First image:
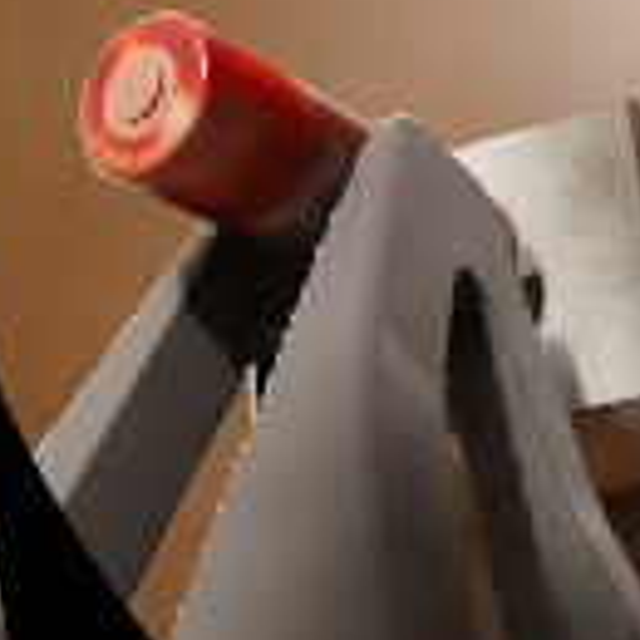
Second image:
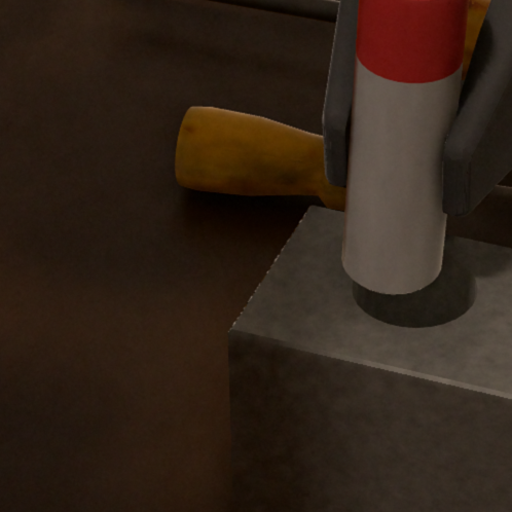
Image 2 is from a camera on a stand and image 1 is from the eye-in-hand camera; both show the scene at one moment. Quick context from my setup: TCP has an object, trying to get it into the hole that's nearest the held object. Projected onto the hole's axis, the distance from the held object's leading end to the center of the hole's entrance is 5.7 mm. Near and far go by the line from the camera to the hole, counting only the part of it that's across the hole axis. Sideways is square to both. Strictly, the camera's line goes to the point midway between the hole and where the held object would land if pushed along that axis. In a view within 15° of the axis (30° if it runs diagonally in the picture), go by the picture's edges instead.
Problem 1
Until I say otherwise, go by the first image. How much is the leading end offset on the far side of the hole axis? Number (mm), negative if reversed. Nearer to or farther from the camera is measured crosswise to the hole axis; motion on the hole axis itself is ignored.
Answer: -0.3
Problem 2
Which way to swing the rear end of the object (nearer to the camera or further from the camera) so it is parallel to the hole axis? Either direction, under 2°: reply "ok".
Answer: nearer
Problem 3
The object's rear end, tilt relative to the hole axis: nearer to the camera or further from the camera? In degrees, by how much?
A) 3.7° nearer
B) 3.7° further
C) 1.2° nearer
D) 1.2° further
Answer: B
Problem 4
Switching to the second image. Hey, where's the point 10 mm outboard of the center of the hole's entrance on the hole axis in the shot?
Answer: [416, 231]
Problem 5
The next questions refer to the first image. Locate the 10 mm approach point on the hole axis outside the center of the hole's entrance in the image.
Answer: [421, 280]
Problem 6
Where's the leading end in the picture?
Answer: [461, 258]
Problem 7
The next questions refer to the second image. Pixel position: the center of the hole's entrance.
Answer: [414, 287]
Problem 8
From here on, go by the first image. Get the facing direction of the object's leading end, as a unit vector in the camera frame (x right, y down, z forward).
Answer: [0.54, 0.27, 0.80]
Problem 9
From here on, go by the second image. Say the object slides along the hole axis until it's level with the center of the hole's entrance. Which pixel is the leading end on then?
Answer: [390, 295]
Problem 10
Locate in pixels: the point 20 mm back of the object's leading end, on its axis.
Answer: [401, 151]
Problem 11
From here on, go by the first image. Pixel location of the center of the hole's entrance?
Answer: [467, 302]
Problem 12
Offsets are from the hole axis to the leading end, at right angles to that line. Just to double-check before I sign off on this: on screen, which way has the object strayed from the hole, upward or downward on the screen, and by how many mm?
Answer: Upward, 3.9 mm
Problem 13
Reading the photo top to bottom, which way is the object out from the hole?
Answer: Toward the top
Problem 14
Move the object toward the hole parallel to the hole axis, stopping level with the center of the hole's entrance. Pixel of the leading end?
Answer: [486, 271]
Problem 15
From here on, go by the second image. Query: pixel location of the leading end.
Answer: [391, 264]
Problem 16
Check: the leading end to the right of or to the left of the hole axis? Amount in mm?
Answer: left, 3.4 mm
